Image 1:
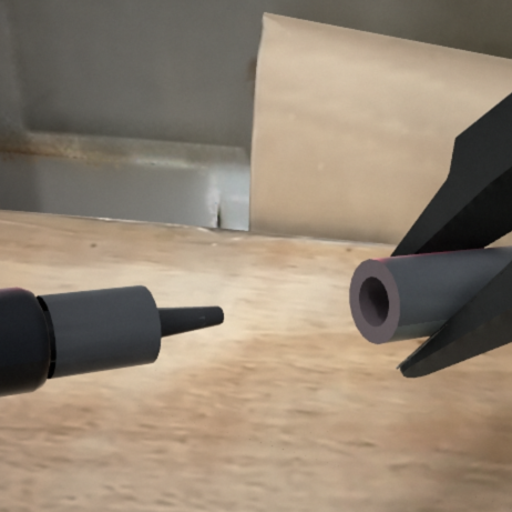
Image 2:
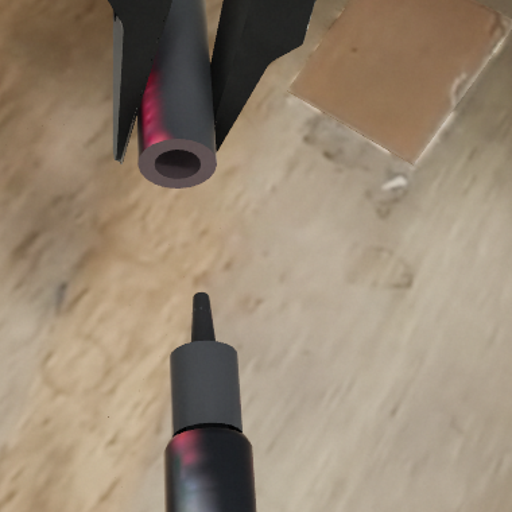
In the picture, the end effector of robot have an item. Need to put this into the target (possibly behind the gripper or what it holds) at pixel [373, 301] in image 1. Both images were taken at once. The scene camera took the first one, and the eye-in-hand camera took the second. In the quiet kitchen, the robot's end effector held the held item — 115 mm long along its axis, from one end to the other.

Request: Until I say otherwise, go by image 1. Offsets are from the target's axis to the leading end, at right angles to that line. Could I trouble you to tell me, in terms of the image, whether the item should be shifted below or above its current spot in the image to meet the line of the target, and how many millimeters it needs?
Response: Below, 0.9 mm
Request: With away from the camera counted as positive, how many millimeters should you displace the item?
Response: 4.5 mm
